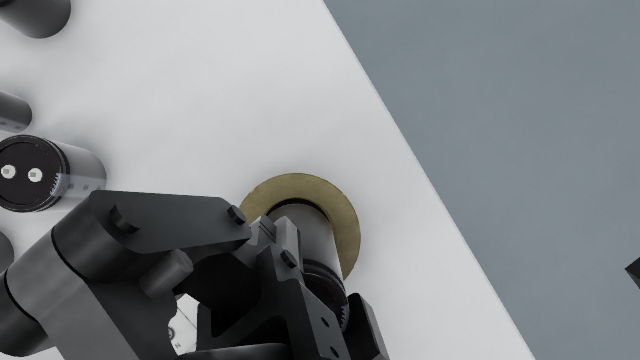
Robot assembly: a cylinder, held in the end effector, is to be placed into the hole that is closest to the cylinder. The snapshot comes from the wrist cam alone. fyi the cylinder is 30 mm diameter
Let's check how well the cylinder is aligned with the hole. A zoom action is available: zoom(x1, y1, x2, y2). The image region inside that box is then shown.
zoom(230, 160, 360, 290)
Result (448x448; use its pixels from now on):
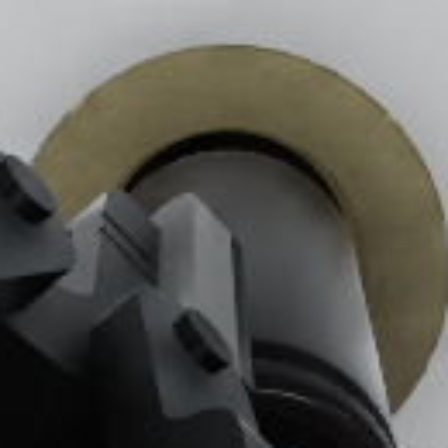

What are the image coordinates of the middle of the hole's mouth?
x=228, y=267

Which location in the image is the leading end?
x=226, y=269

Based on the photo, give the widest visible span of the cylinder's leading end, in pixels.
256 px

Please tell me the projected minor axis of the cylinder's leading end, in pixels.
238 px

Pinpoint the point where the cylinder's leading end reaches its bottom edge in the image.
x=225, y=387

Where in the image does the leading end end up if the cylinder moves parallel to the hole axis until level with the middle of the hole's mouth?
x=226, y=267

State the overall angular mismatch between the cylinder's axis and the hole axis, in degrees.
18°
